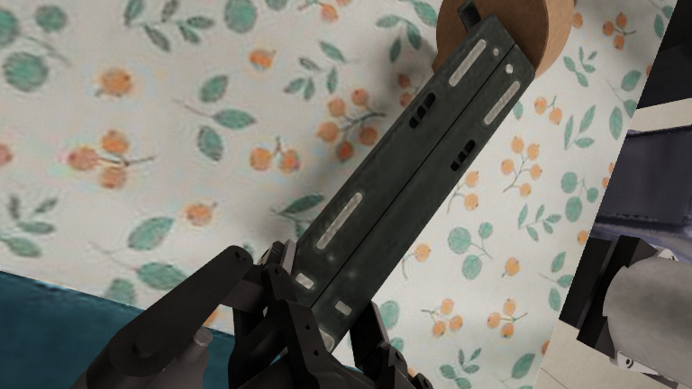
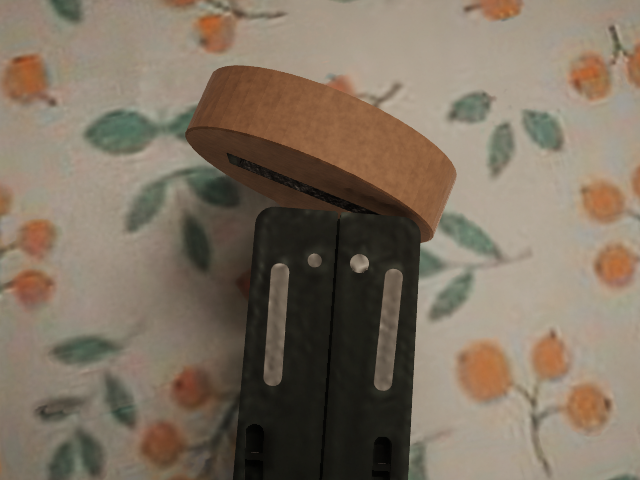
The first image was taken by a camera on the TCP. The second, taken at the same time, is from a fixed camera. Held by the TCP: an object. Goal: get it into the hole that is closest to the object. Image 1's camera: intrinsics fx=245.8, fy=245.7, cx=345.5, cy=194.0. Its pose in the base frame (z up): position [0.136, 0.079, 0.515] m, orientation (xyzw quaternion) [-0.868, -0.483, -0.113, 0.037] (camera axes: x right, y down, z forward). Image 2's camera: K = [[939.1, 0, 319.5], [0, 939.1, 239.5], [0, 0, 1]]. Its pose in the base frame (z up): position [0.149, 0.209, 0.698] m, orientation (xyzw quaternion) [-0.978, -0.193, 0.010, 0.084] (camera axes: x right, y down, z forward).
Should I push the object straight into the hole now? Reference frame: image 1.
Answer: Not yet. Tilt the object's back end 18.1 degrees up in the image and 2.5 degrees away from the camera, pivoting on its leading end. Shift the object 14.9 mm up in the image and 28.7 mm away from the camera. Then guide it straight in.
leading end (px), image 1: (507, 47)
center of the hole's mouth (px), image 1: (480, 41)
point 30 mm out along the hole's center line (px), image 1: (455, 56)
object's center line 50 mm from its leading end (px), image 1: (471, 93)
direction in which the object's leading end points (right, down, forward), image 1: [0.62, -0.77, 0.14]
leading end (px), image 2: (338, 215)
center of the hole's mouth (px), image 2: (307, 189)
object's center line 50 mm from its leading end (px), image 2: (329, 349)
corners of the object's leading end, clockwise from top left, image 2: (264, 205), (414, 217), (409, 224), (264, 213)
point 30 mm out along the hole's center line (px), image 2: (279, 257)
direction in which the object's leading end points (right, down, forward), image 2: [0.07, -0.98, 0.19]
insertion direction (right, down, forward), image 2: [0.38, -0.91, 0.16]
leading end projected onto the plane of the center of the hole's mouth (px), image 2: (348, 190)
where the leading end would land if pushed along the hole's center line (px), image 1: (517, 41)
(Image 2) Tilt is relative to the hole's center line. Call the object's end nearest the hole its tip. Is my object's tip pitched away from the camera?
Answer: Yes.
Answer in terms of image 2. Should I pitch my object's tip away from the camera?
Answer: No.
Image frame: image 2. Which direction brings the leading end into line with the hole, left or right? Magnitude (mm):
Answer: left, 14.8 mm
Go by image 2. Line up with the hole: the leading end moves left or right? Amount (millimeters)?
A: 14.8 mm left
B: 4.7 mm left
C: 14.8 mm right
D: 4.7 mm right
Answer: A
